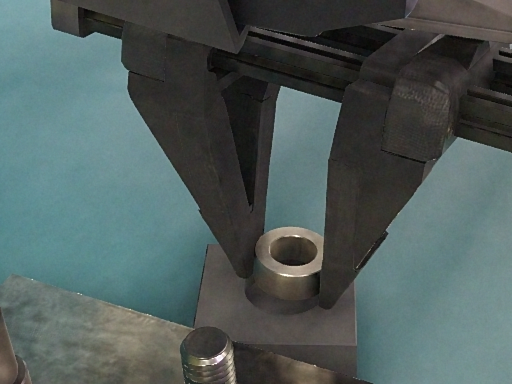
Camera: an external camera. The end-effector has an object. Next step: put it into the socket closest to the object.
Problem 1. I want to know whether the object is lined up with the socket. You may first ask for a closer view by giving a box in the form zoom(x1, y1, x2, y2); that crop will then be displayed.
zoom(220, 180, 400, 360)
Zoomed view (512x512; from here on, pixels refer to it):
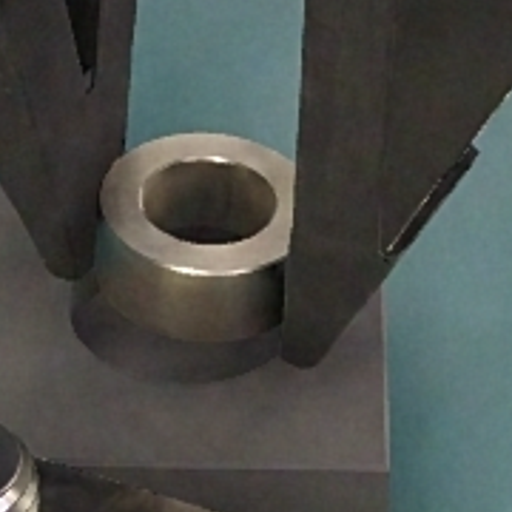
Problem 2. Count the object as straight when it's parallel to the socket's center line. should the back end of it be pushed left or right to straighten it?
left
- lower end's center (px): (203, 269)
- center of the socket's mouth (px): (187, 300)
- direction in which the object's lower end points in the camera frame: [-0.03, 0.81, 0.59]
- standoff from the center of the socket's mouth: 5.6 mm
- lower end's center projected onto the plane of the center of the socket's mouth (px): (204, 306)
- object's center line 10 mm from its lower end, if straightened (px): (200, 203)
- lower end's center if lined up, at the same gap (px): (186, 263)
